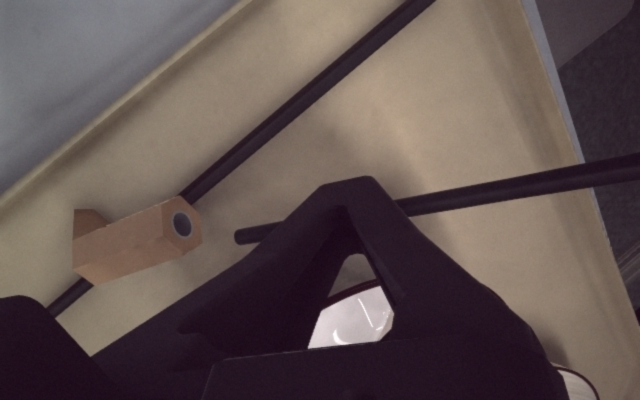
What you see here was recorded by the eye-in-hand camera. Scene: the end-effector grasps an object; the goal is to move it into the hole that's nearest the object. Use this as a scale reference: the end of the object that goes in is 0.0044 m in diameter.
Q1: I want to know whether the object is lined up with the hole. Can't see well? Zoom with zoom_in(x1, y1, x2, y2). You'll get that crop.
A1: zoom_in(160, 160, 320, 320)
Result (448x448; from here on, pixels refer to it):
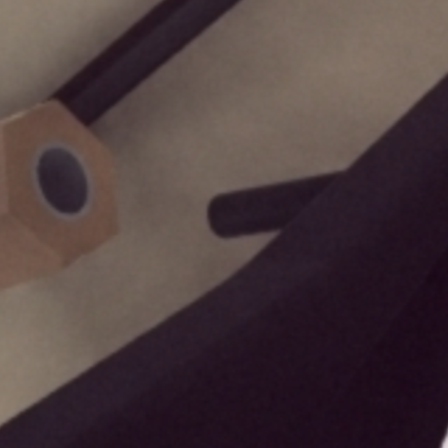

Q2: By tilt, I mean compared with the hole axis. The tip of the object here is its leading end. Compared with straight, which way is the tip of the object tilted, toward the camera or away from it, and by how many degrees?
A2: Toward the camera, 8°

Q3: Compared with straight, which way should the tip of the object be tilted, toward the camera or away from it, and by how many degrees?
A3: Away from the camera, 8°

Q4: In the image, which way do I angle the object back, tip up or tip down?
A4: Tip down

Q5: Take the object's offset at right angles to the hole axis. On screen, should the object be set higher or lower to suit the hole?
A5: higher

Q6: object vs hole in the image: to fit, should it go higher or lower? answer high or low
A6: high
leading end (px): [213, 218]
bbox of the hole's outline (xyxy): [37, 147, 87, 214]
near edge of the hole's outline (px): [40, 188]
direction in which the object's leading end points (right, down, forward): [-0.94, 0.18, 0.29]
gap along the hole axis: 14.4 mm
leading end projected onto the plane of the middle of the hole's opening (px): [98, 257]
